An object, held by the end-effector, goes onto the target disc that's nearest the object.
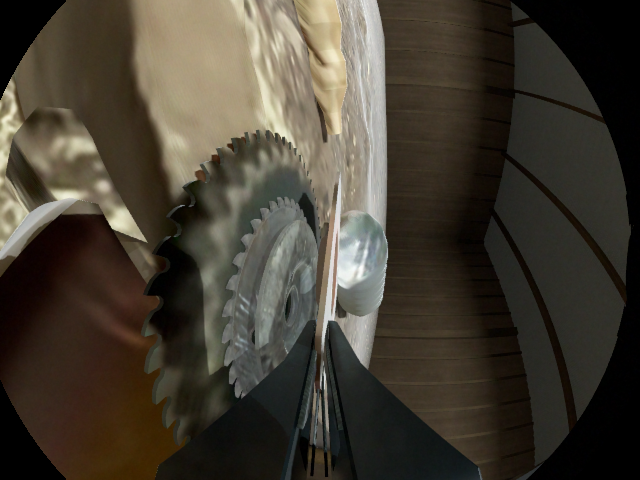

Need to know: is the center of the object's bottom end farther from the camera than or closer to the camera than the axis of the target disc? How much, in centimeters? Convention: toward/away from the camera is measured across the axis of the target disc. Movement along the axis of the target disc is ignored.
farther, 1.34 cm
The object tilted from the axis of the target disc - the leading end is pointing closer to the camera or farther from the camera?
closer
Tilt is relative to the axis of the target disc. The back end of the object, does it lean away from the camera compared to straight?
Yes
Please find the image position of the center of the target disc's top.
[301, 304]
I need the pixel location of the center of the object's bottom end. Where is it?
[320, 271]
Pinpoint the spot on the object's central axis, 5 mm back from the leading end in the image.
[329, 272]
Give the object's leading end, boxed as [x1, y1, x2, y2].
[315, 235, 324, 307]
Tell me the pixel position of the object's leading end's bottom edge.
[317, 307]
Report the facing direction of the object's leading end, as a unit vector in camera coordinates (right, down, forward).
[-0.99, -0.06, 0.11]
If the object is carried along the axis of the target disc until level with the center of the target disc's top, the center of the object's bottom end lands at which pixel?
[311, 270]
